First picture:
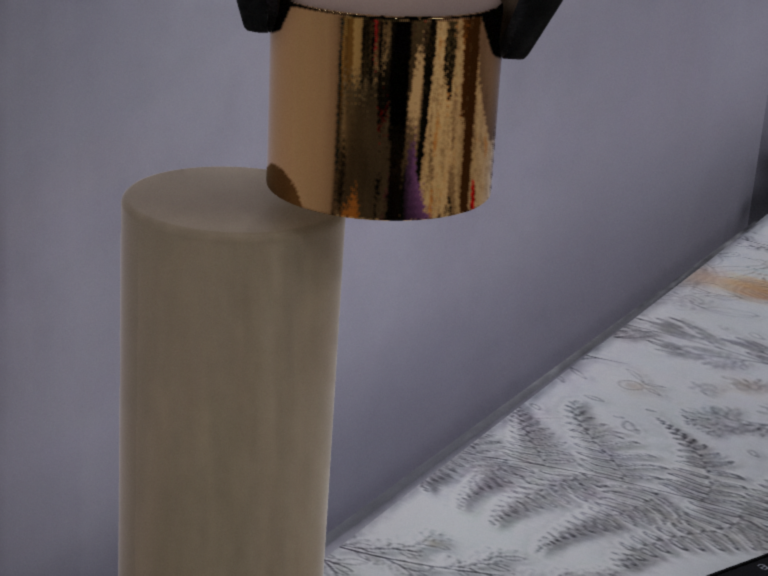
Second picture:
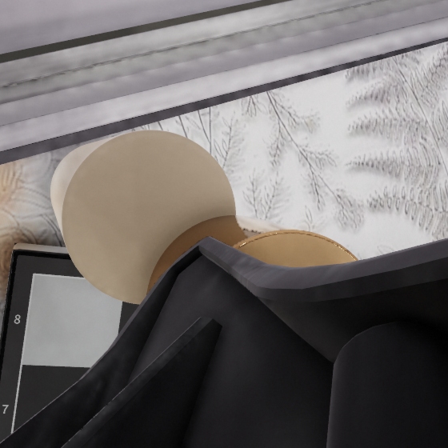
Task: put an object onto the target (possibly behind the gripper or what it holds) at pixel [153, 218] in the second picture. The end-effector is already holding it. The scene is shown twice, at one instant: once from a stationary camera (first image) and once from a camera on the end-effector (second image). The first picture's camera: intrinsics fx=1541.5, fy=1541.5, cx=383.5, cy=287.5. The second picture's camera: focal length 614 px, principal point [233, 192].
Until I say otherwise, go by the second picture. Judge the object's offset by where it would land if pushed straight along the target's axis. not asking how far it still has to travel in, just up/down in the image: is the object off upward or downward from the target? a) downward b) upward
a
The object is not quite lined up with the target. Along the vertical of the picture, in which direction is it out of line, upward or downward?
Downward
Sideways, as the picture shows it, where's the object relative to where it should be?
Too far right
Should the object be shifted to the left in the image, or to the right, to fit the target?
It should be shifted to the left.
